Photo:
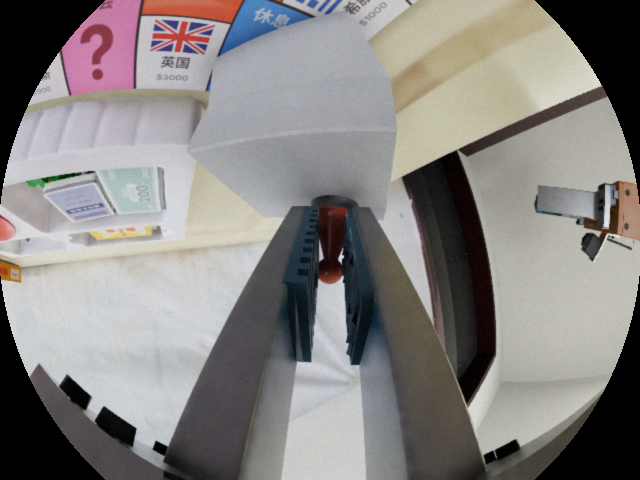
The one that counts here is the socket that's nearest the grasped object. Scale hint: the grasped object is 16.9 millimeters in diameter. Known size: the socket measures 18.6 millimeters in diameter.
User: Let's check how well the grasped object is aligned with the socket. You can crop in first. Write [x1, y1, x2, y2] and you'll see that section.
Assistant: [240, 120, 400, 280]
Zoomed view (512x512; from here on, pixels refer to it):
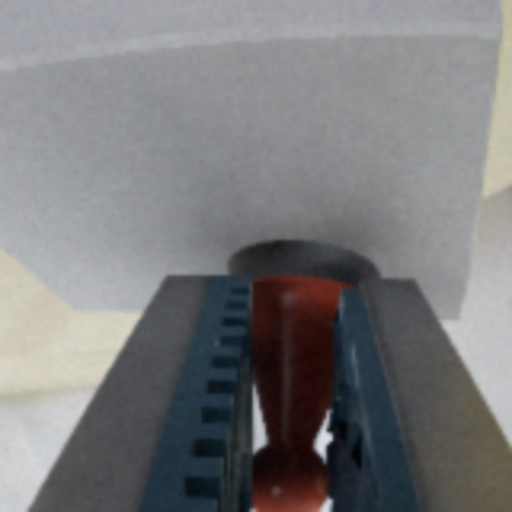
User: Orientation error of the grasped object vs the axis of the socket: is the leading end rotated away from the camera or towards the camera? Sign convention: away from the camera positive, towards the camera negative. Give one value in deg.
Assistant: -5.6
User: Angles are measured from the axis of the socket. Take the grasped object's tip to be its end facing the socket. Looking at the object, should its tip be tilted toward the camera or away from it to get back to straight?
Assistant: away
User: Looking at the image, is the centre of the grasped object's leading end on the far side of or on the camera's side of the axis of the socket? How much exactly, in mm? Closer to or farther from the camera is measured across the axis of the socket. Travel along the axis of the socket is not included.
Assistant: Camera's side, 2.0 mm
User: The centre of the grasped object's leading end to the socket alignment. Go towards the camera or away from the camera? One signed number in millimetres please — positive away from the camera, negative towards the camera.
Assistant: 2.0
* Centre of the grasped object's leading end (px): (303, 296)
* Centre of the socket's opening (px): (303, 274)
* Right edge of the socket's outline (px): (380, 281)
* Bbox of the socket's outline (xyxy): [227, 239, 380, 303]
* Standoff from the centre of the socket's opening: 3.7 mm
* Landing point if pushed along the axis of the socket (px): (306, 267)
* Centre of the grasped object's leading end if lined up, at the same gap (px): (301, 302)
